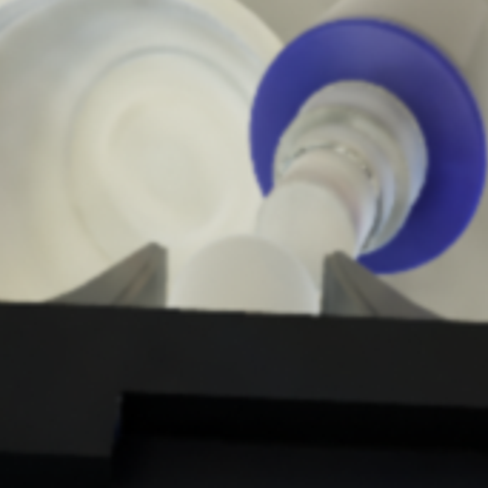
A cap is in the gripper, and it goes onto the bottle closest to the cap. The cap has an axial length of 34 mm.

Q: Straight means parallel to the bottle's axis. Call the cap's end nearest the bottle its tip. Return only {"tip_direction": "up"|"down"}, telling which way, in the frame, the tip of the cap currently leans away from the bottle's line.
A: {"tip_direction": "down"}
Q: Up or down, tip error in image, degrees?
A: Down 7°
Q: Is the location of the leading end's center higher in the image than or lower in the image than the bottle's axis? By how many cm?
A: Lower, 0.31 cm
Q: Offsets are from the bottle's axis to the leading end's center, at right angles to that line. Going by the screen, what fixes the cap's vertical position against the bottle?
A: Bring it higher
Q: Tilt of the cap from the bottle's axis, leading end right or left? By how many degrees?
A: Left, 16 degrees
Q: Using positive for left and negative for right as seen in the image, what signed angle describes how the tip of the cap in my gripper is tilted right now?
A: 16°
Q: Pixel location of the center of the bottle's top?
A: [304, 238]
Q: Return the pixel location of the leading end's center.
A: [243, 318]
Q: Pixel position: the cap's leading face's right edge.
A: [320, 321]
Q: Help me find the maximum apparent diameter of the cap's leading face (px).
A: 174 px
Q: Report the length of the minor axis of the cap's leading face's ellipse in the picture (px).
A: 153 px
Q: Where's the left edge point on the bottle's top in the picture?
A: [253, 232]
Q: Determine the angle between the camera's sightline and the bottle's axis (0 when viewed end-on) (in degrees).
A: 25 degrees
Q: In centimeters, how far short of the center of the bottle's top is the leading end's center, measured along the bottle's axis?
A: 2.26 cm
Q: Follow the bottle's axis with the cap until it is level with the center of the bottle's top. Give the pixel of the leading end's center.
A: [283, 256]
